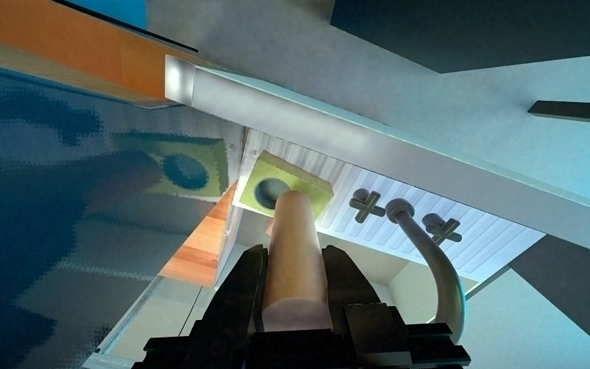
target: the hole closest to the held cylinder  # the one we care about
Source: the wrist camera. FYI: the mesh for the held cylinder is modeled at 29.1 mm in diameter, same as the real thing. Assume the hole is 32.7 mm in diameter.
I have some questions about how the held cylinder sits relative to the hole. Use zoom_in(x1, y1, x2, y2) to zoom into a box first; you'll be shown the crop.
zoom_in(170, 139, 400, 369)
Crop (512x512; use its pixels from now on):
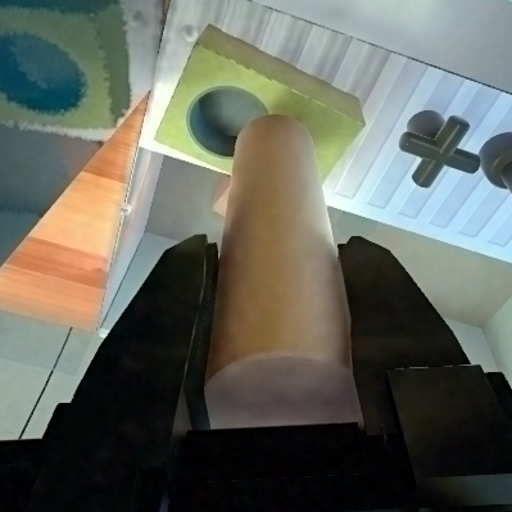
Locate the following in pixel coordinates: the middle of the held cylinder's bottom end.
[274, 149]
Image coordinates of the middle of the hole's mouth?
[228, 124]
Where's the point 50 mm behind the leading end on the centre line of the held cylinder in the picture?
[277, 246]
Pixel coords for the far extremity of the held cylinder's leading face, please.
[266, 181]
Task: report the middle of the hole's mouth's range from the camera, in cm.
17.1 cm
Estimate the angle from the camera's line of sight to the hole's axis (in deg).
32 degrees
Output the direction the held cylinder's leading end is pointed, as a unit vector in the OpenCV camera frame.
[-0.03, -0.40, 0.92]
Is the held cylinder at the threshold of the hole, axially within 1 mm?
no
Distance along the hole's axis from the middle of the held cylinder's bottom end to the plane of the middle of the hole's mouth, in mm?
17.9 mm
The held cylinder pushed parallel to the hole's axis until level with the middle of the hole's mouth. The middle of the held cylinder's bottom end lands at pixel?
[277, 125]
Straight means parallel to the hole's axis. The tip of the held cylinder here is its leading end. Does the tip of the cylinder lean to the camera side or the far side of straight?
It leans to the far side, by 5°.
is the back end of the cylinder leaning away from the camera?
no
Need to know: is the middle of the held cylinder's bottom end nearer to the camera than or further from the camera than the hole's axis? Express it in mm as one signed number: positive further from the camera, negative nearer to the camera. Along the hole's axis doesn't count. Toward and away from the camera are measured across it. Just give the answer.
-4.5
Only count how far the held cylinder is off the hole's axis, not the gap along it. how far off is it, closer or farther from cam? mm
closer, 4.5 mm
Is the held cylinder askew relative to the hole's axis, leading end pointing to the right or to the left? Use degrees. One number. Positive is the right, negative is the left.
-4
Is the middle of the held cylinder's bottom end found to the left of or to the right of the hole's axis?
right
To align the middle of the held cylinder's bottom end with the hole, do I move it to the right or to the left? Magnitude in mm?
left, 19.6 mm
